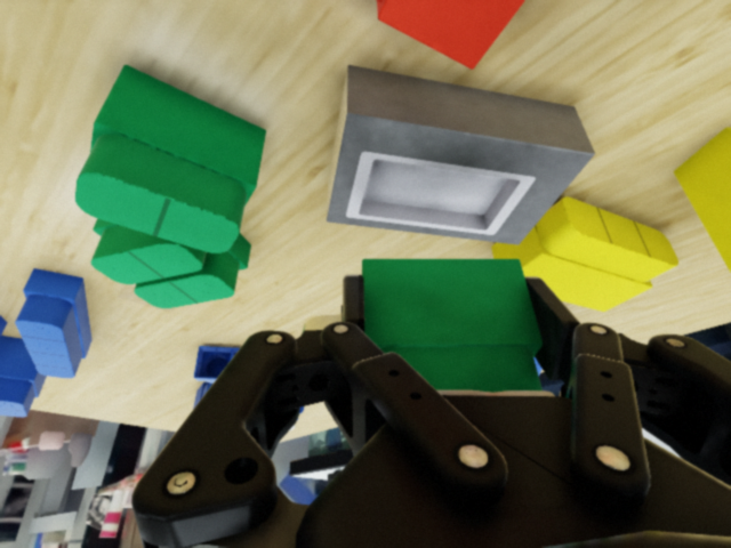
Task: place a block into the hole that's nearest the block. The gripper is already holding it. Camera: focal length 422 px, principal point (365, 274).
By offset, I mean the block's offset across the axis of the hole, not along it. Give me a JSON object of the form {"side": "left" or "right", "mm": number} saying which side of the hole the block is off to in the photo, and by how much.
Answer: {"side": "left", "mm": 4.7}
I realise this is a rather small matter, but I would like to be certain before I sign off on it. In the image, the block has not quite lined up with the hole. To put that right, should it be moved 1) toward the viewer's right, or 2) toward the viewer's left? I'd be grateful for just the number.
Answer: 1
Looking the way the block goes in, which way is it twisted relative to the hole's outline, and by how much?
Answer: Counterclockwise, 10°
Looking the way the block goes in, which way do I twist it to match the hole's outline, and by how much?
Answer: Clockwise, 10°
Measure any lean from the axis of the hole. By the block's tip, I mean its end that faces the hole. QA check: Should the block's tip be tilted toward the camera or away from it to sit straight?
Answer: The tip should be tilted 4° toward the camera.
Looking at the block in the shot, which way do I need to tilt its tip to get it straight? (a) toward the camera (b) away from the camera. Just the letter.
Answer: a
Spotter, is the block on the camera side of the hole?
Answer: No
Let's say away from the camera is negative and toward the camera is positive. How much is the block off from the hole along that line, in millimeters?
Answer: -3.1 mm
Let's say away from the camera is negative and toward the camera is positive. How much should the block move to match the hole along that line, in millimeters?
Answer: +3.1 mm
